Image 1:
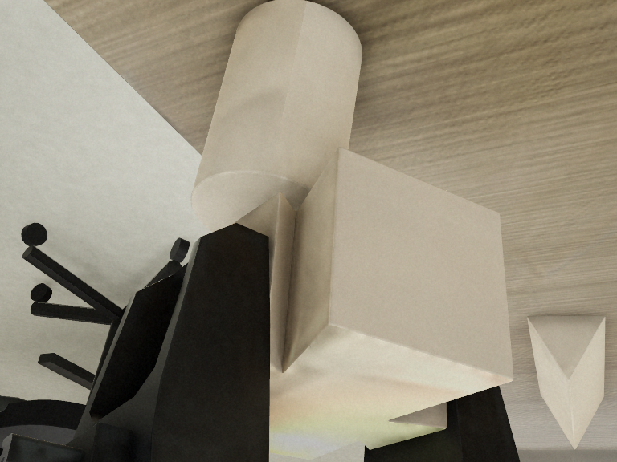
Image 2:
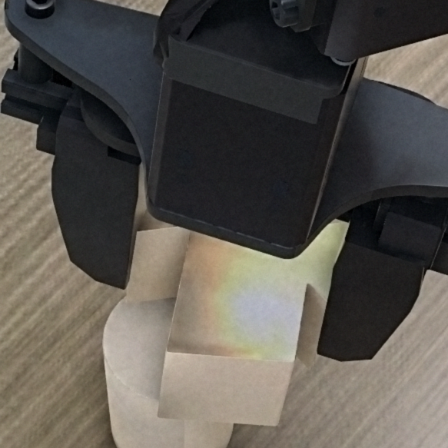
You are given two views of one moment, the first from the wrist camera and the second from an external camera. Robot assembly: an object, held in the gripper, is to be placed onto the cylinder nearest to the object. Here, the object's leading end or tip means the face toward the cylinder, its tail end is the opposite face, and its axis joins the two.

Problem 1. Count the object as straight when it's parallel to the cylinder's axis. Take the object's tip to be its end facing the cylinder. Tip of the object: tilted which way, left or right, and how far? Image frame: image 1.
4.6° to the left
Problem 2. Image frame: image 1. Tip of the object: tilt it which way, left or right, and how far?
4.6° to the right
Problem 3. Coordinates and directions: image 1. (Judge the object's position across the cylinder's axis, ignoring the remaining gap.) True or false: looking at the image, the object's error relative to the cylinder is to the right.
True
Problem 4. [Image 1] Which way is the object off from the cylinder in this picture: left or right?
right
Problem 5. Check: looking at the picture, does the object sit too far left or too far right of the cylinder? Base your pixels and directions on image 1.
Too far right
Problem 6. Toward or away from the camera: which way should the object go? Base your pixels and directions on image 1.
Away from the camera
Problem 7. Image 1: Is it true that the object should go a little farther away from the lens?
Yes
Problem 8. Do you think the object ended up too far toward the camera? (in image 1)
Yes
